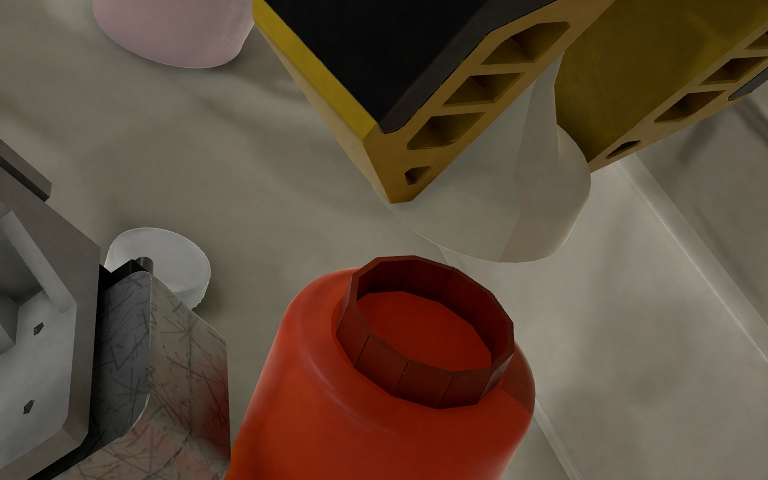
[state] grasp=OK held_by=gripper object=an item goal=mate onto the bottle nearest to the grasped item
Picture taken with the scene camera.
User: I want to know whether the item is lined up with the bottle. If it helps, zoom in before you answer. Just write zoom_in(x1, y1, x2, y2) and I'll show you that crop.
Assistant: zoom_in(150, 0, 590, 440)
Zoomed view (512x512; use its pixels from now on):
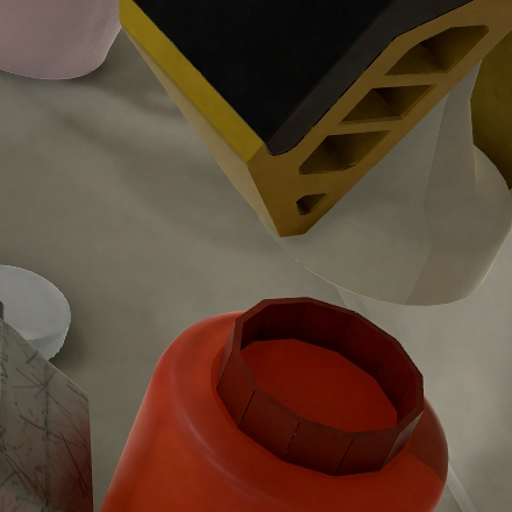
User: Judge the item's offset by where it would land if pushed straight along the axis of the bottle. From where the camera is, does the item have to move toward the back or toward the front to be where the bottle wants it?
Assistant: front
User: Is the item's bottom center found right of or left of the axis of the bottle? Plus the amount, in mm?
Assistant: Left, 4.0 mm
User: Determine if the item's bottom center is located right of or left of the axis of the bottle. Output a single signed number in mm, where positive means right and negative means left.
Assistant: -4.0
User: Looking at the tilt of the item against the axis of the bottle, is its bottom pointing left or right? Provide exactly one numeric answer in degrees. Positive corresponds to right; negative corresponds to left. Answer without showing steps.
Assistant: +1
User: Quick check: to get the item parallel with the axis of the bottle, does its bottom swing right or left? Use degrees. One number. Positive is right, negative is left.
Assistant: -1
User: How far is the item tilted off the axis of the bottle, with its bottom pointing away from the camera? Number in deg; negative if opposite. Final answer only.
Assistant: 0
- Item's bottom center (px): [368, 226]
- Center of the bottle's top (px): [329, 363]
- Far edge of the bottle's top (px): [354, 310]
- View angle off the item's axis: 58 degrees
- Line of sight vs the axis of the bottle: 54 degrees
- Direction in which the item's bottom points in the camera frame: [-0.31, 0.76, 0.57]
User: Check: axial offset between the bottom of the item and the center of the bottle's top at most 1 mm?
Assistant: No
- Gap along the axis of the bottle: 26.0 mm
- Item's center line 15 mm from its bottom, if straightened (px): [404, 150]
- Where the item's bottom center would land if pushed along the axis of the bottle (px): [311, 346]
